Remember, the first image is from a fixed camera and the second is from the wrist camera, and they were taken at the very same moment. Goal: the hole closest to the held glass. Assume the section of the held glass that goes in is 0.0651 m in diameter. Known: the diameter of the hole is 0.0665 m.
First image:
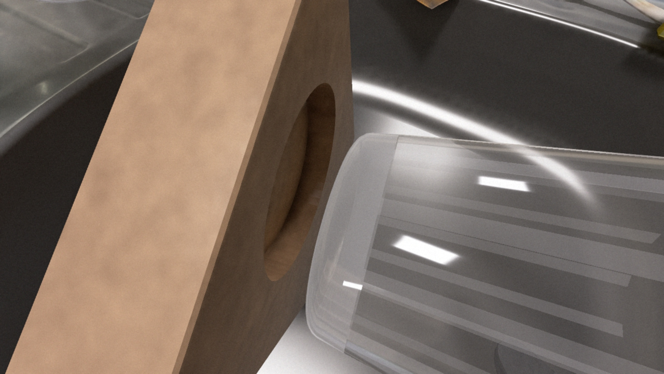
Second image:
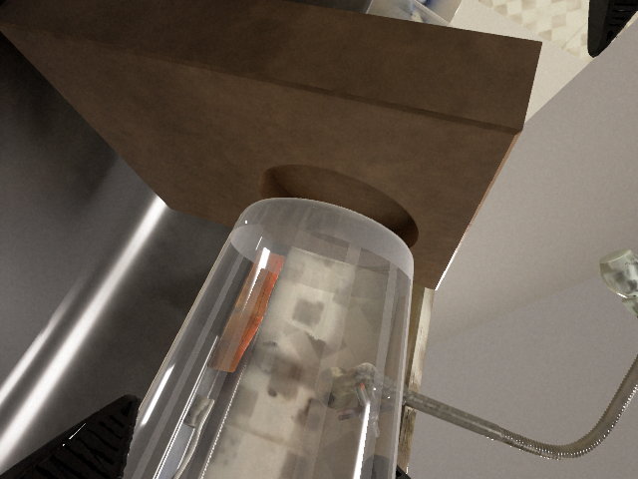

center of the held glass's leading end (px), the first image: [338, 227]
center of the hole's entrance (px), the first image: [308, 183]
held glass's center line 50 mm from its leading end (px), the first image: [505, 274]
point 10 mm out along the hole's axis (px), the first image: [335, 191]
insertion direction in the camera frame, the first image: [-0.96, -0.26, 0.13]
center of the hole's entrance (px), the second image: [335, 214]
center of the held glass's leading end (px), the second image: [327, 237]
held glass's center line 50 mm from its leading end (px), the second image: [286, 377]
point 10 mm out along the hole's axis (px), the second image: [327, 236]
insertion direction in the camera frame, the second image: [0.35, -0.88, 0.33]
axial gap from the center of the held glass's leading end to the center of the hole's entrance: 14 mm
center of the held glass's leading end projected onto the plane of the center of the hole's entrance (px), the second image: [340, 203]
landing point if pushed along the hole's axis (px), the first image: [296, 215]
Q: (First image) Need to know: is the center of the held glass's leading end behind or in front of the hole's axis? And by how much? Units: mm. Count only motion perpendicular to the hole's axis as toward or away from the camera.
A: in front, 3 mm
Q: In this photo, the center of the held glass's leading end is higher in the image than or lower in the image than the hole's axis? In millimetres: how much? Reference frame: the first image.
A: lower, 11 mm
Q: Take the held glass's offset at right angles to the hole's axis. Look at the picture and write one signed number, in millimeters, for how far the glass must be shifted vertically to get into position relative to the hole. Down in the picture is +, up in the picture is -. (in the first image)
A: -11 mm
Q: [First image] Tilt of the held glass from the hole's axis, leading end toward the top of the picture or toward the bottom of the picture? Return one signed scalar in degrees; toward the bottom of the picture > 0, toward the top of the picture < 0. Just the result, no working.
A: +1
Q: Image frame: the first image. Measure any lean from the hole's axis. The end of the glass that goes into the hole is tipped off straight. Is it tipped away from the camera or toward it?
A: away
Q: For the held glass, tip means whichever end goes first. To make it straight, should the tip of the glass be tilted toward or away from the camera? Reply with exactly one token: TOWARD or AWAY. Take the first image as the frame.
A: TOWARD
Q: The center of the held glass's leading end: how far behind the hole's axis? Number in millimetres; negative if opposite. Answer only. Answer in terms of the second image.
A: -12
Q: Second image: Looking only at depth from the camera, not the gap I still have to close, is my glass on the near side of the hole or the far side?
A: It's on the near side.
